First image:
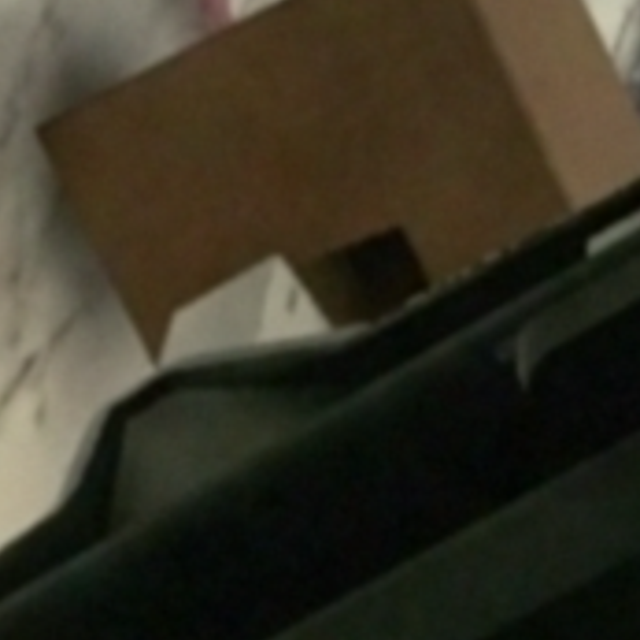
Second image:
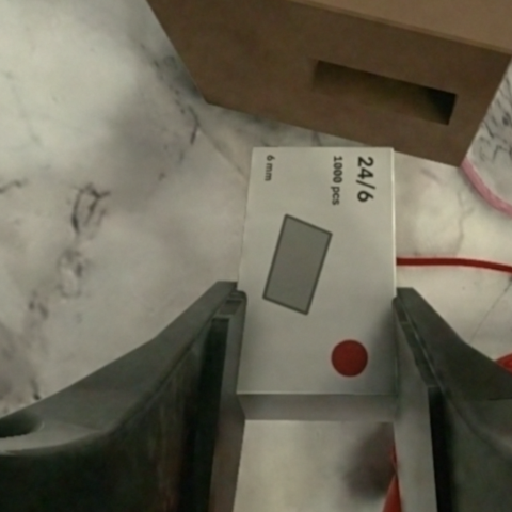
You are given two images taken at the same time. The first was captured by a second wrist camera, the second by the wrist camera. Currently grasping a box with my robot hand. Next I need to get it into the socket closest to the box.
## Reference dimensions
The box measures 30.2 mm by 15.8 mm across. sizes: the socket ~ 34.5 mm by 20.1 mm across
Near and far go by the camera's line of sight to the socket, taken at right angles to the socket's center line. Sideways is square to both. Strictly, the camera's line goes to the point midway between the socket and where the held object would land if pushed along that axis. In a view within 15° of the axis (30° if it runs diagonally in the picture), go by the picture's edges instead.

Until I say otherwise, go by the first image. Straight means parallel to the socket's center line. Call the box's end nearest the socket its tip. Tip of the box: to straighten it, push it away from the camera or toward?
Toward

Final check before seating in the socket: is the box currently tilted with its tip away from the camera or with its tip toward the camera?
It is tilted with its tip 17° away from the camera.

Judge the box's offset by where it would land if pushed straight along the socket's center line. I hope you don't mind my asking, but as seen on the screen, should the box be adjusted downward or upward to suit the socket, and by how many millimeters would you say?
Downward, 7.5 mm

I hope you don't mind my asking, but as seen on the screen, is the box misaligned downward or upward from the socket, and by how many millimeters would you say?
Upward, 7.5 mm

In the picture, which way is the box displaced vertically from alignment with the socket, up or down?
Up

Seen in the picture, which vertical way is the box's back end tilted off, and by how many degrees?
Down, 19°

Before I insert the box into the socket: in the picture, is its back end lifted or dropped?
Dropped

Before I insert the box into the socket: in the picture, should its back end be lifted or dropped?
Lifted

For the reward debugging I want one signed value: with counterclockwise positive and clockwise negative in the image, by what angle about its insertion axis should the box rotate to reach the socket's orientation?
-2°

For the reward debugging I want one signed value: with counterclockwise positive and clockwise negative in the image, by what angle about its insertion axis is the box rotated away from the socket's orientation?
2°
